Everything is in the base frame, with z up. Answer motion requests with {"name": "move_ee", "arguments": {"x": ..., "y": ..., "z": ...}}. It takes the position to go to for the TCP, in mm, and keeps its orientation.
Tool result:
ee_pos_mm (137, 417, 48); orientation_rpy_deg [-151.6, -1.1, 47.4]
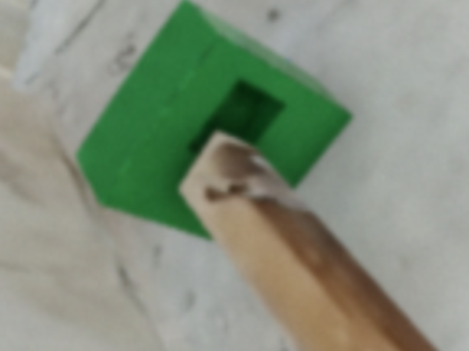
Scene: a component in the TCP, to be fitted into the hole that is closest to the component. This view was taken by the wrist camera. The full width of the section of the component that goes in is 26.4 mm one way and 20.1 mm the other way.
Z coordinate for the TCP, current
48
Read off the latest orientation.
[-151.6, -1.1, 47.4]
